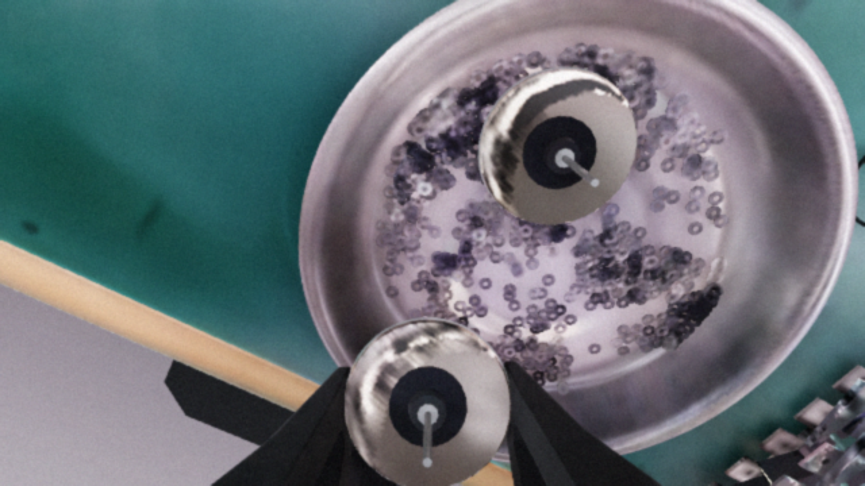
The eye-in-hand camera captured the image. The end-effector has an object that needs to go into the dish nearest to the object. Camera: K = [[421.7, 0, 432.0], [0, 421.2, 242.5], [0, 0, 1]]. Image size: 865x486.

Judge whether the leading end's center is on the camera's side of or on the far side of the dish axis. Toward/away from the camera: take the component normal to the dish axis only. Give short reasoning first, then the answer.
Leading end at (428, 399), dish at (566, 278)
Gap along the axis ≈ 15.3 mm
Pushed straight in, it lands at (429, 357)
Its miss has a component of 54.6 px away from the camera
Scale that way ≈ 3.21 px/mm
Offset = 54.6 / 3.21 = 17.0 mm
So: Far side
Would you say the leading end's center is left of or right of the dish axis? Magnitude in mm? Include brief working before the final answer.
Leading end at (428, 399), dish at (566, 278)
Gap along the axis ≈ 15.3 mm
Pushed straight in, it lands at (429, 357)
Its miss has a component of 149.0 px left
Scale that way ≈ 3.85 px/mm
Offset = 149.0 / 3.85 = 38.7 mm
So: Left, 38.7 mm
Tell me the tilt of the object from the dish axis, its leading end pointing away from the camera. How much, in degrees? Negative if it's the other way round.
25
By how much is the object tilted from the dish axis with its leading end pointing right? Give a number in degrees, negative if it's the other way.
-7
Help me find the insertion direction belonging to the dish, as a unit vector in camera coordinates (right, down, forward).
[0.02, -0.40, 0.92]
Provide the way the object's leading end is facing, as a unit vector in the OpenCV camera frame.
[-0.01, 0.04, 1.00]
